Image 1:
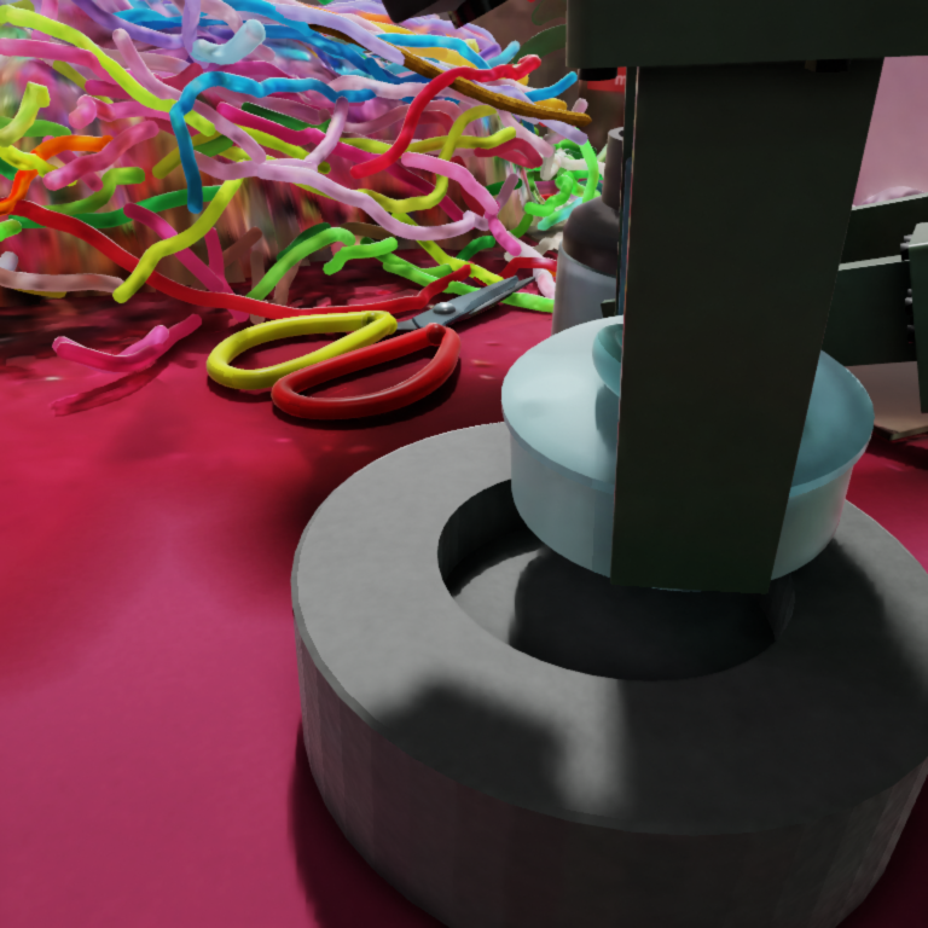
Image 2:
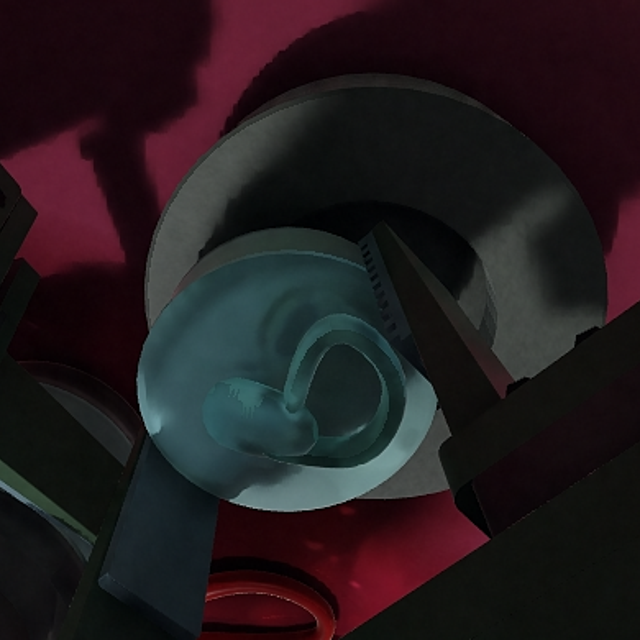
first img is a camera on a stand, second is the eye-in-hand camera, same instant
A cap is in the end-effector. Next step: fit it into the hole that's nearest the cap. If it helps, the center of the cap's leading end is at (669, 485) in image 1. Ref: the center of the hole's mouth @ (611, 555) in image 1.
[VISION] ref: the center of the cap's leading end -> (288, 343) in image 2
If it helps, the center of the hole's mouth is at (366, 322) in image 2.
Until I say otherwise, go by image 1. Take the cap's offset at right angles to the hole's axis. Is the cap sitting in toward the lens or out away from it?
out

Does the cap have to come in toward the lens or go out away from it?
in

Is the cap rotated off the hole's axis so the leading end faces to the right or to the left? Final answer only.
Right

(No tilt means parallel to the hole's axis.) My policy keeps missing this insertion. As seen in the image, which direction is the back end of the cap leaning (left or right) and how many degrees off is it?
Left, 3 degrees

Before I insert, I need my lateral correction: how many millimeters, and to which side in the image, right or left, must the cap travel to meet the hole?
8.8 mm, left

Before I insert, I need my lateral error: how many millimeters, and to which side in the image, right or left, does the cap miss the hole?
8.8 mm, right

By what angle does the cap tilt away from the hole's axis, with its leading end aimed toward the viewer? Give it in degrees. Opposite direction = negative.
-6
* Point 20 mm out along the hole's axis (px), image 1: (624, 464)
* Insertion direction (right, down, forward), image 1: [-0.03, 0.87, 0.49]
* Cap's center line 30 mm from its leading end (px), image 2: (289, 415)
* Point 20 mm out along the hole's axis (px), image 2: (367, 363)
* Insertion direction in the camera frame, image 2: [0.10, -0.36, 0.93]
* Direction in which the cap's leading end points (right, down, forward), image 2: [-0.02, -0.35, 0.94]
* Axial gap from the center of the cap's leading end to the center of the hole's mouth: 6.9 mm
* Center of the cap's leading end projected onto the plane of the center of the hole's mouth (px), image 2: (292, 330)
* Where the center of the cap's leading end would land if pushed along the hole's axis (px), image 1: (664, 514)
